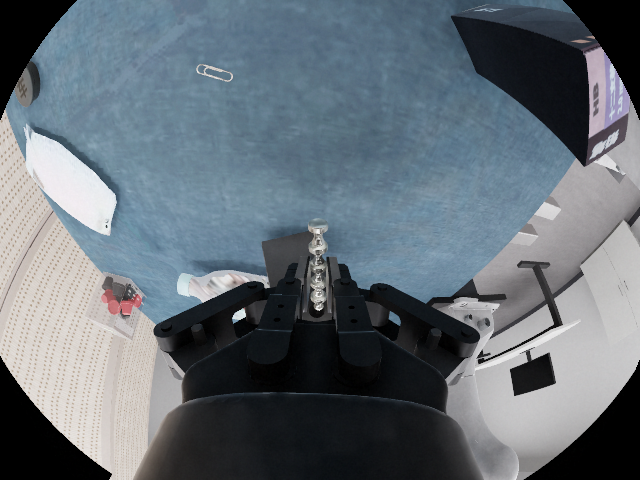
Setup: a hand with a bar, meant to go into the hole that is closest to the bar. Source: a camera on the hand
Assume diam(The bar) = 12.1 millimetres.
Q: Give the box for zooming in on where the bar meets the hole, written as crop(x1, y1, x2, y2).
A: crop(270, 240, 370, 340)
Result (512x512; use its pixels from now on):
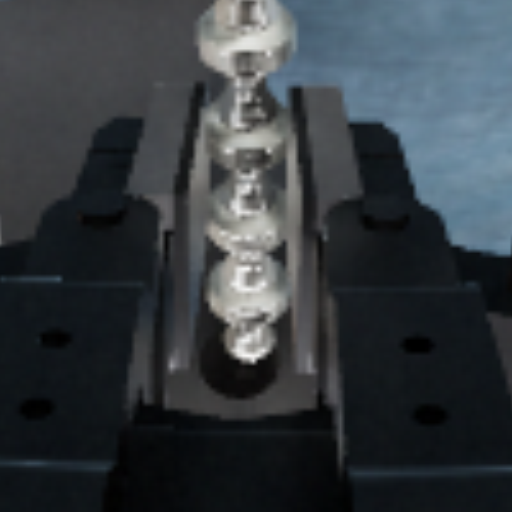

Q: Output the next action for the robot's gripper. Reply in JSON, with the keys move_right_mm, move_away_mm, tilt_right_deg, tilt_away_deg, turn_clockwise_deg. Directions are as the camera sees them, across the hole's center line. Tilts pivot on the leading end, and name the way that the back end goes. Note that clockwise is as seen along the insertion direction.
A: {"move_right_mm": -1.6, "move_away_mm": -1.7, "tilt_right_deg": 0, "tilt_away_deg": -15, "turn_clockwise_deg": 0}

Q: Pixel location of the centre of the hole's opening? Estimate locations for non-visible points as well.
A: (239, 361)

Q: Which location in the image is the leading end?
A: (249, 345)

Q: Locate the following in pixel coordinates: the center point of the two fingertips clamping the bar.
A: (247, 172)

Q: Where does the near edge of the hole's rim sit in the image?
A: (240, 399)

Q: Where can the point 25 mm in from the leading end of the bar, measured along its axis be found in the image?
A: (248, 237)

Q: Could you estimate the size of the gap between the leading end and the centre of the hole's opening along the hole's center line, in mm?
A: 2.7

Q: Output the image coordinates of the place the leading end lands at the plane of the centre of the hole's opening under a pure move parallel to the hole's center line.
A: (249, 352)

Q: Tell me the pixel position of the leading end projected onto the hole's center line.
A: (239, 355)
